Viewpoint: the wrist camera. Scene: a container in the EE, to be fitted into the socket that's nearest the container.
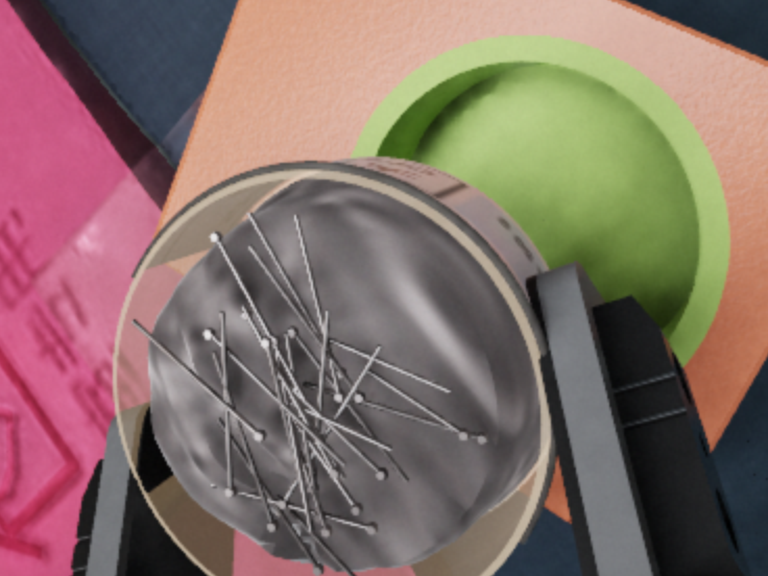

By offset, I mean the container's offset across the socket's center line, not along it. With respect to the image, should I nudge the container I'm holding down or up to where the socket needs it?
up

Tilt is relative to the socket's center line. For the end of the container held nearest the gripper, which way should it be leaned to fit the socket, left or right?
left

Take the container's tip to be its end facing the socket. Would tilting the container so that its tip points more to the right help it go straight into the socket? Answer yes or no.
yes

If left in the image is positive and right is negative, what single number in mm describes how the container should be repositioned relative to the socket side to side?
-13.3 mm
